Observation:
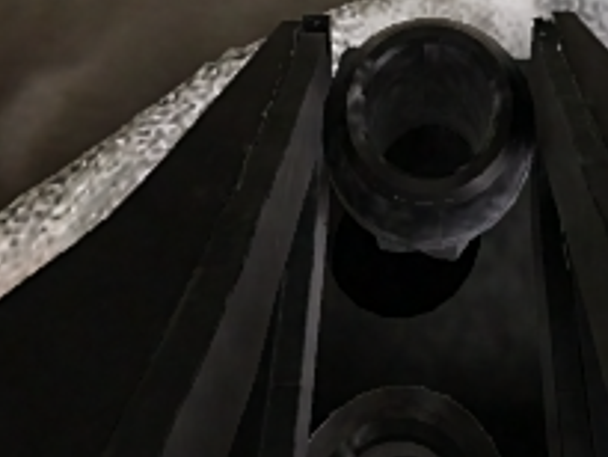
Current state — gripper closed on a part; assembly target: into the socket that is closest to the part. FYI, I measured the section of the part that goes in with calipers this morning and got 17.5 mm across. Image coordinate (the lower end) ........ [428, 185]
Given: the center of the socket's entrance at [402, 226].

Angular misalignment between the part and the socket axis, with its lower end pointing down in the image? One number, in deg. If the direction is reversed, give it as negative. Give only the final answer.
0
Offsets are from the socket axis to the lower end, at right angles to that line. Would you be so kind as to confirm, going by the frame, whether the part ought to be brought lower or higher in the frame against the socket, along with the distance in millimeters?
Lower, 4.3 mm
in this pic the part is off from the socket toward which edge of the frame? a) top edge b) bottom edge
a
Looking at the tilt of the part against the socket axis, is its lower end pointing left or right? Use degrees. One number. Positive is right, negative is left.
0
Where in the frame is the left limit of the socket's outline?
[323, 226]
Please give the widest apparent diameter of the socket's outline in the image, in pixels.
173
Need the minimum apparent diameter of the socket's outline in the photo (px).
156
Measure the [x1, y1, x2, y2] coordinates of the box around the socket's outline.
[323, 145, 481, 317]
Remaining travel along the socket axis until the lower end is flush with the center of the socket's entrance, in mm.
Can't tell exactly from nearly end-on: about 0 to 3 mm. A look from the side would help.
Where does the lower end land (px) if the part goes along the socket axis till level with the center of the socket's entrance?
[428, 188]
